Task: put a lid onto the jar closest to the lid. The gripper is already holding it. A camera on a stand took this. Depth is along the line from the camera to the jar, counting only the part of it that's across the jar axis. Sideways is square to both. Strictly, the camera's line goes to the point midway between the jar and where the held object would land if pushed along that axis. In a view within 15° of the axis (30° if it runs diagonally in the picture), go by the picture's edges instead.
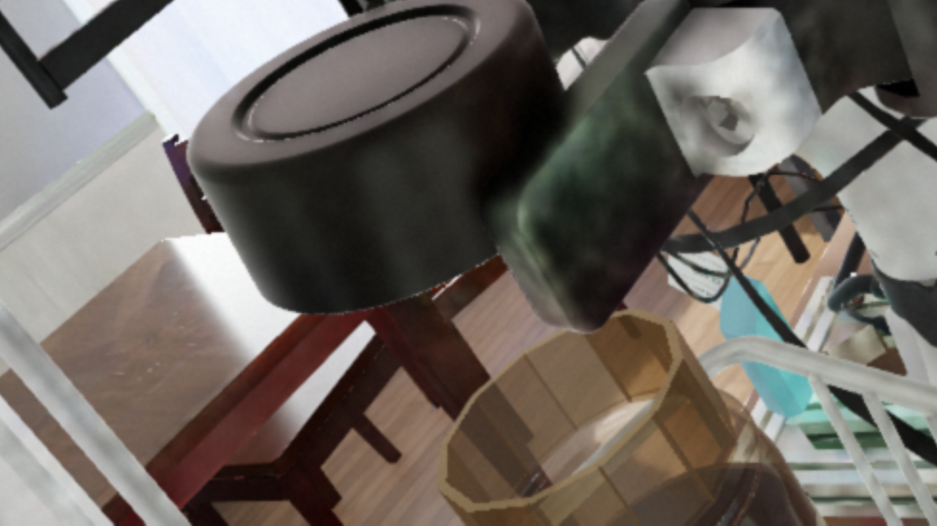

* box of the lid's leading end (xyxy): [256, 110, 585, 315]
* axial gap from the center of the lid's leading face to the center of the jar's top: 0.034 m
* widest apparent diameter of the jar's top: 285 px
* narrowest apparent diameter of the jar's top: 137 px
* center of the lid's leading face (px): (420, 203)
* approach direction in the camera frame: [0.49, 0.79, 0.37]
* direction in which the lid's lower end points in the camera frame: [0.33, 0.83, 0.46]

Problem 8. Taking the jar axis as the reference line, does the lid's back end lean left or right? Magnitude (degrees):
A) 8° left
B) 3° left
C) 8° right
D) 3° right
C
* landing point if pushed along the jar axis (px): (557, 402)

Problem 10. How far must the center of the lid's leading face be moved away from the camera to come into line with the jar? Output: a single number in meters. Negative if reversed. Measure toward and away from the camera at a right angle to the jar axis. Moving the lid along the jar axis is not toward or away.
0.000
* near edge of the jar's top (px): (600, 465)
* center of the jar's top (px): (556, 402)

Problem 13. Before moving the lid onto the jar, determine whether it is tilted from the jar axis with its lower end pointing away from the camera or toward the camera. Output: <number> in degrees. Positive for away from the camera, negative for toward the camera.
7
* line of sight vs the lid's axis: 65°
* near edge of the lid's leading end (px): (466, 276)

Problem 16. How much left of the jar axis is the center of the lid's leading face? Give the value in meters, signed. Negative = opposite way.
0.000
